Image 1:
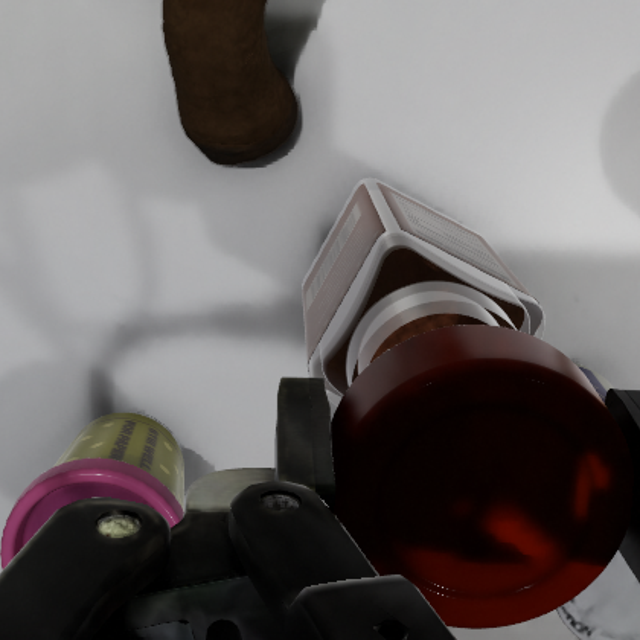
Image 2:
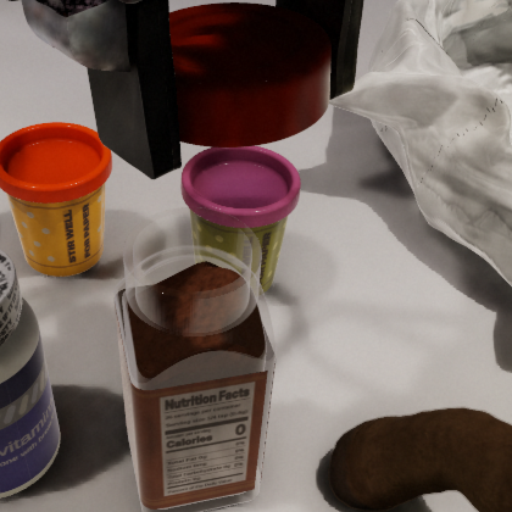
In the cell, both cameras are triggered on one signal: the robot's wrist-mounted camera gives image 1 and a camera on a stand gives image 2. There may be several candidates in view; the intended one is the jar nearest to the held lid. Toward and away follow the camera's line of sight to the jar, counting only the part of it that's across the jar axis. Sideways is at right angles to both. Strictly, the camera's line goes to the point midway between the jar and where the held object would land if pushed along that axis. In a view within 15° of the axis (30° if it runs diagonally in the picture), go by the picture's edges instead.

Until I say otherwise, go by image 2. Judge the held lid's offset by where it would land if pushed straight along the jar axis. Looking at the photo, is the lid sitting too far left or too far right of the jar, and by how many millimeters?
Too far right, 8.6 mm

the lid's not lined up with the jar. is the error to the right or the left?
to the right

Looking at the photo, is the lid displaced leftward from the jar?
No

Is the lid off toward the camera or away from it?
toward

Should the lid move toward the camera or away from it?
away

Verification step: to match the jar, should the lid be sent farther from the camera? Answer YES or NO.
YES

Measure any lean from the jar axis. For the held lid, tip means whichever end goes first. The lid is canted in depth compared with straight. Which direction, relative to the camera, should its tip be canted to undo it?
Away from the camera

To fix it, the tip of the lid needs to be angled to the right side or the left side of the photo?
It needs to be angled to the left side.

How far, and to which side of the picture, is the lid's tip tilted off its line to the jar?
3.9° to the right
